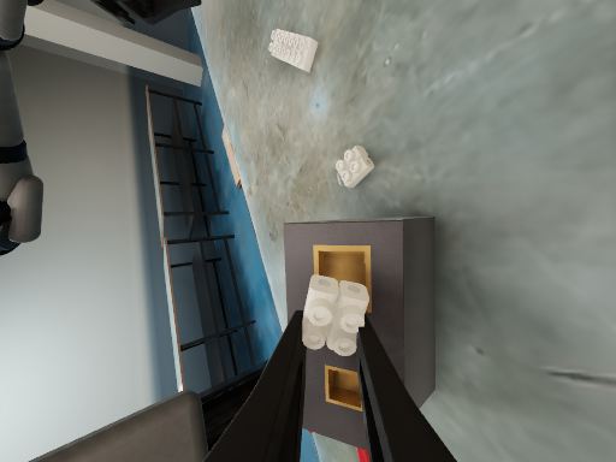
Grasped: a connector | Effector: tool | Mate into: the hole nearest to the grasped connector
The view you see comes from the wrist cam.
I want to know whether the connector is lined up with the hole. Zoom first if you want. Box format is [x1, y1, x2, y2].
[250, 200, 410, 360]
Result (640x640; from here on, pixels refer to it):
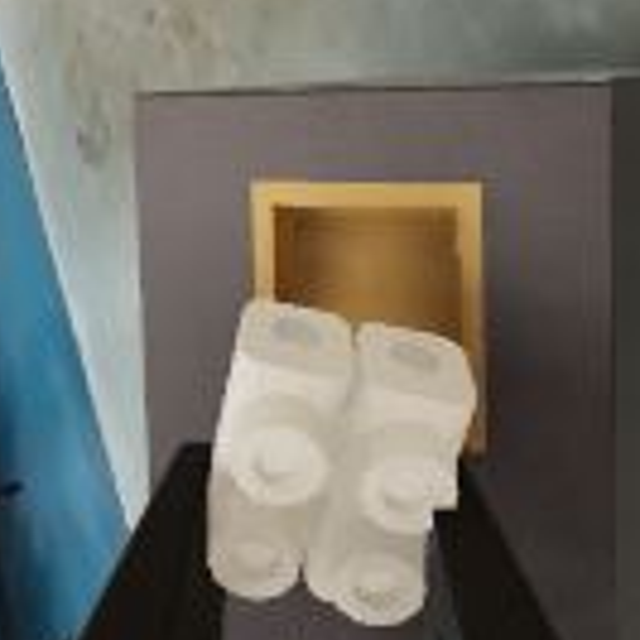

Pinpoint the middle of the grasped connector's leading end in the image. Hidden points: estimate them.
x=326, y=418

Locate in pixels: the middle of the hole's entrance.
x=364, y=311

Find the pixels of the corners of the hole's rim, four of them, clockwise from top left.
x=271, y=204, x=458, y=208, x=462, y=425, x=278, y=404

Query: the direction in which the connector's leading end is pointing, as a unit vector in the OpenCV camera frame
[0.09, -0.31, 0.94]

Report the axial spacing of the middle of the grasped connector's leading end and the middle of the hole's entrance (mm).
16 mm

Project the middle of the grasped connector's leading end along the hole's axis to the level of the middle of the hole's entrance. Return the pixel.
x=361, y=364

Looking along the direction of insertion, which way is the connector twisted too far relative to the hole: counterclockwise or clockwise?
clockwise

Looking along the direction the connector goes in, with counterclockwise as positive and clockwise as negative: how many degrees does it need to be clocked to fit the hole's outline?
16°

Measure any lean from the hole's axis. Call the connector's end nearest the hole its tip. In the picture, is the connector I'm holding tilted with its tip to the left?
Yes

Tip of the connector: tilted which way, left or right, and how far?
15° to the left

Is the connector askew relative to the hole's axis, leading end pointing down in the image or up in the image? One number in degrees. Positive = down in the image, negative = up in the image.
-14

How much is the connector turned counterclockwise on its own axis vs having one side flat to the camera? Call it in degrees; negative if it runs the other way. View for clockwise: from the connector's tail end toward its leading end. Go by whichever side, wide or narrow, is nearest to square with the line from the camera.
-14

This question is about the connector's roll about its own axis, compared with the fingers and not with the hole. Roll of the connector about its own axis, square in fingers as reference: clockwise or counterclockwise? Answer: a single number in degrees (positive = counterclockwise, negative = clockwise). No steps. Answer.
-15

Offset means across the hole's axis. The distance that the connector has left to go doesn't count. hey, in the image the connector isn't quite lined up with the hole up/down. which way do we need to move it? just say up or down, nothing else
up
